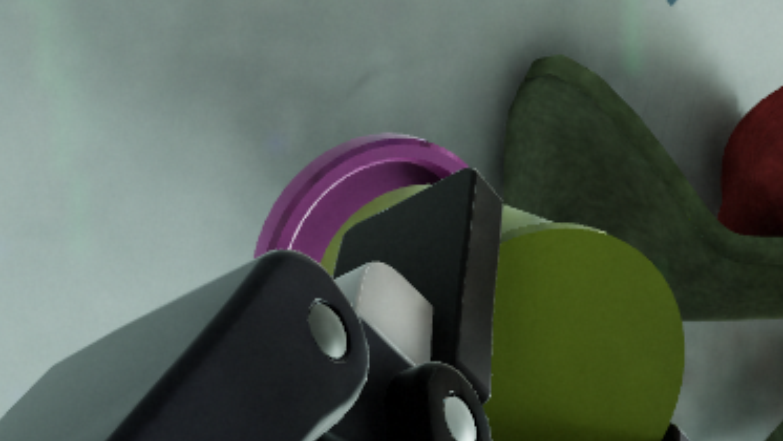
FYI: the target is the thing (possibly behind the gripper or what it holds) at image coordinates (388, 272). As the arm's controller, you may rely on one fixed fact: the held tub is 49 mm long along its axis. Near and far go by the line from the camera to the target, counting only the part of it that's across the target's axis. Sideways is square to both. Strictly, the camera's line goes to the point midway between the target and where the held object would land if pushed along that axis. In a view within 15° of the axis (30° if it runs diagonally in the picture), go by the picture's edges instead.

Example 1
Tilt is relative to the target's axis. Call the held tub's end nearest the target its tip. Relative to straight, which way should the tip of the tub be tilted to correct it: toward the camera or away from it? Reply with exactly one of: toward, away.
toward

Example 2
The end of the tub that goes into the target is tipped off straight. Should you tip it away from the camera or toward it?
toward

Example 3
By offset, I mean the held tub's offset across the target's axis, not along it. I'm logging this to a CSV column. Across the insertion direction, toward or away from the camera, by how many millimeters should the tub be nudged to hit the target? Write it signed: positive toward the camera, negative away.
-3.0

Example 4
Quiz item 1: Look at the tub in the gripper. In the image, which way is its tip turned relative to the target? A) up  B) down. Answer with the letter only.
A
